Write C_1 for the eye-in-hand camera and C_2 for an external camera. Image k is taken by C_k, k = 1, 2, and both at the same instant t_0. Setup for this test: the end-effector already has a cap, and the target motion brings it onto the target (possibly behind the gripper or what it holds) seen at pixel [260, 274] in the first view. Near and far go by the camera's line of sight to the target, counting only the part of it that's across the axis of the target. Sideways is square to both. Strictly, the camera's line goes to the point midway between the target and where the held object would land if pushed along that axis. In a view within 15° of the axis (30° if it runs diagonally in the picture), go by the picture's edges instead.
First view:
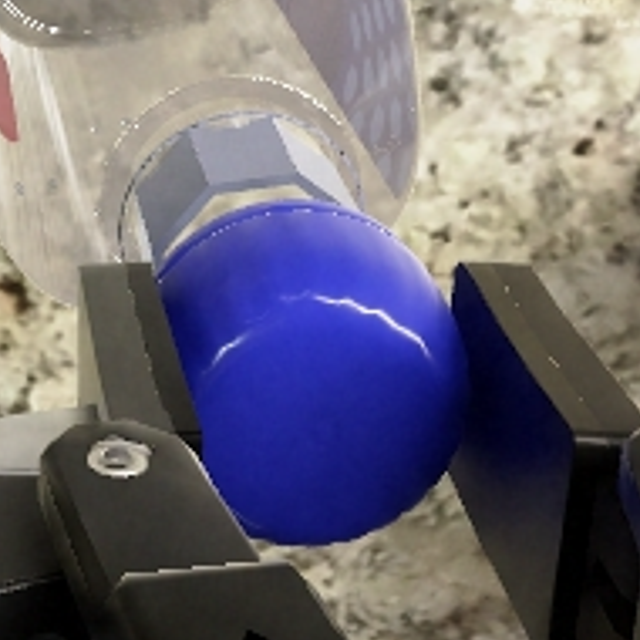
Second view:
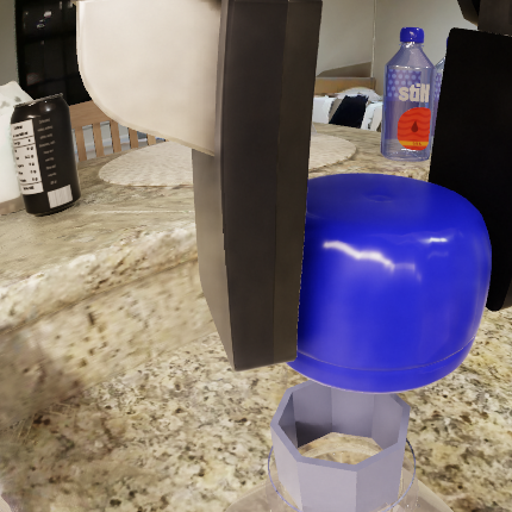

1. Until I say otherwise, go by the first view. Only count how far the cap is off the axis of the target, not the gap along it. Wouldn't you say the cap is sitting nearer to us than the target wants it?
Yes
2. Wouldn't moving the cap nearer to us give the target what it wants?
No
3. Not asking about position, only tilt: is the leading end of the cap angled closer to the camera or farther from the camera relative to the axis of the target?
Farther
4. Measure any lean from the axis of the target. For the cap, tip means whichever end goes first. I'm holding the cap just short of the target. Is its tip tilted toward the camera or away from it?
Away from the camera.
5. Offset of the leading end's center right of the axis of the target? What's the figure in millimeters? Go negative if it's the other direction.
-0.2
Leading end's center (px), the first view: (280, 330)
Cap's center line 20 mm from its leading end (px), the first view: (319, 429)
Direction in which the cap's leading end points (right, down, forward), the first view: [-0.02, -0.40, 0.92]
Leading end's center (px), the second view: (368, 327)
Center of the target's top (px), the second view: (341, 415)
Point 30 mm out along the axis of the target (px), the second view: (342, 268)
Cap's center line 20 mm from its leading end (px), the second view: (379, 199)
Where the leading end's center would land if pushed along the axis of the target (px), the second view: (364, 428)
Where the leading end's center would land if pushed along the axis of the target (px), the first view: (244, 238)
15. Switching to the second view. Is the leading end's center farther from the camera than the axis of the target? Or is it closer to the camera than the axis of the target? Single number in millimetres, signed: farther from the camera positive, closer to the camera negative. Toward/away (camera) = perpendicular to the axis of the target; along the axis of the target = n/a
-3.2
